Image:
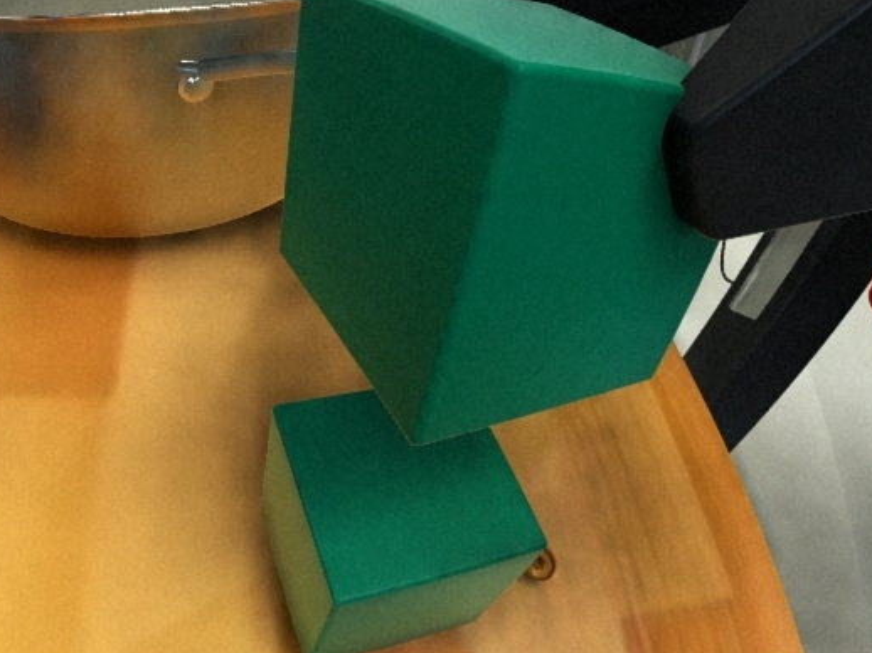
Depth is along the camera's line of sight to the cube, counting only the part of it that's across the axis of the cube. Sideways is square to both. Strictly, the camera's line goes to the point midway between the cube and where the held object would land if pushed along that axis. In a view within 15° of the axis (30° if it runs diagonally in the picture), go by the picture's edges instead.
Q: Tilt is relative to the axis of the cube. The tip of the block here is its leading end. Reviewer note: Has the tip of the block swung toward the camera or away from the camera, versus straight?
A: The tip has swung 7° toward the camera.
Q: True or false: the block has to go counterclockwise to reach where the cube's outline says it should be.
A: False.
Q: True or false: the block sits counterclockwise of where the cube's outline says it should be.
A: True.
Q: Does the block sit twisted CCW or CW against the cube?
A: It sits twisted 6° CCW.
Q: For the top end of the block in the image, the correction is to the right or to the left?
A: right
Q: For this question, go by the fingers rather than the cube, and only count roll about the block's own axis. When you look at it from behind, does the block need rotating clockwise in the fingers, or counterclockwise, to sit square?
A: clockwise
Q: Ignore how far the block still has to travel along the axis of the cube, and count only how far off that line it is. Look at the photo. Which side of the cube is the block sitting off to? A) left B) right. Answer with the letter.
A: A
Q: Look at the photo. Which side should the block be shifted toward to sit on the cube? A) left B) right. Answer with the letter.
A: B
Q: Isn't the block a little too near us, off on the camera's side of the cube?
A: No
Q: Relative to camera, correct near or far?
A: Near
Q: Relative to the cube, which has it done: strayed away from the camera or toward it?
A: away
